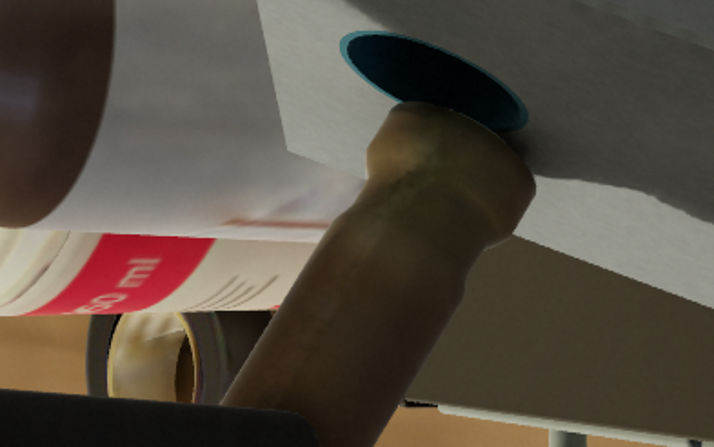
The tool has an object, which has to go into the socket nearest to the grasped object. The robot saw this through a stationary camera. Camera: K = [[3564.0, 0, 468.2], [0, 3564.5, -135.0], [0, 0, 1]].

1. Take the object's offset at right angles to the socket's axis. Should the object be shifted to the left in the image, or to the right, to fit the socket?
It should be shifted to the left.
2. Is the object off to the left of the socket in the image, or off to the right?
It's off to the right.
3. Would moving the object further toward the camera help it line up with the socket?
Yes
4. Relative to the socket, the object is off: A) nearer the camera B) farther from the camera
B
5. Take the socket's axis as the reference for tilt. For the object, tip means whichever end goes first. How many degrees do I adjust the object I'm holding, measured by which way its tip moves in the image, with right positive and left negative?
-6°
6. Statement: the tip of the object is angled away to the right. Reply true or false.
true
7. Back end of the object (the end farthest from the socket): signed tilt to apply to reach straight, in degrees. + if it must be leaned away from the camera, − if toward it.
6°
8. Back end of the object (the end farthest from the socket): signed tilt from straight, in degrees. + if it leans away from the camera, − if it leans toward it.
-6°
